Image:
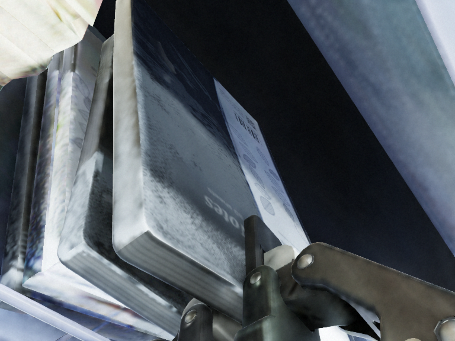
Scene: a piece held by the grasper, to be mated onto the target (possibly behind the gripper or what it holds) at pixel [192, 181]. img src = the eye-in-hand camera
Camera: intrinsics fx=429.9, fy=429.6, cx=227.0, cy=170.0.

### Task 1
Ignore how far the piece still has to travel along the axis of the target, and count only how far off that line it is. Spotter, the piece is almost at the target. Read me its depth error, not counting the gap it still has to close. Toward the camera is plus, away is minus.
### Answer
+23.8 mm
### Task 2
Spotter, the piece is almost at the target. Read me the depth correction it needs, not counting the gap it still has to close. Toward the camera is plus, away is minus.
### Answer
-23.8 mm
